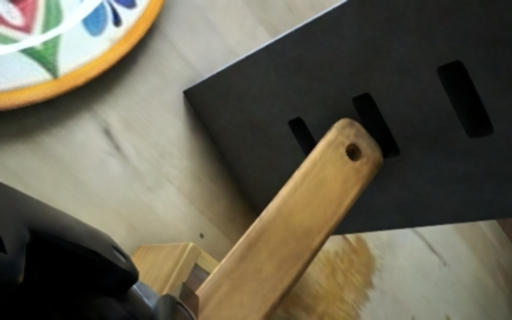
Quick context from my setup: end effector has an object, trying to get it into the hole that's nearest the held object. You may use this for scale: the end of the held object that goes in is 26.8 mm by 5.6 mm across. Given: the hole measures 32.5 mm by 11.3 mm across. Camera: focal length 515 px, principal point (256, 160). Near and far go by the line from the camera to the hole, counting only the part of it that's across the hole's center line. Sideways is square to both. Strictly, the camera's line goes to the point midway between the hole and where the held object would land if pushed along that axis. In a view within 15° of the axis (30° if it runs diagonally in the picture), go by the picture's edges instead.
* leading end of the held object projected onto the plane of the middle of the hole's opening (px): (374, 126)
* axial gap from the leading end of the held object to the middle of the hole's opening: 9 mm
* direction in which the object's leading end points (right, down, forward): [0.55, -0.55, 0.63]
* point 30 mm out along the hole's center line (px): (342, 160)
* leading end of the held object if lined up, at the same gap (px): (366, 136)
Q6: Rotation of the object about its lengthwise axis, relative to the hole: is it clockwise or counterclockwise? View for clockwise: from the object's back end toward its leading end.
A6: counterclockwise
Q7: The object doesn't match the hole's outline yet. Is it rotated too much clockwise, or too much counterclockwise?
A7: It's rotated too much counterclockwise.
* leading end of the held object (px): (364, 136)
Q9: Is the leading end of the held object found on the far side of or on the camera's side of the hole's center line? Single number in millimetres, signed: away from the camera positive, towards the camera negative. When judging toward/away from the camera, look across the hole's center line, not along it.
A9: 0
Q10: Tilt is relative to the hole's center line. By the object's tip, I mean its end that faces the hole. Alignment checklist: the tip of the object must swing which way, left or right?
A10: right
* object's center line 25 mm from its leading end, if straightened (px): (335, 165)
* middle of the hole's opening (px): (376, 126)
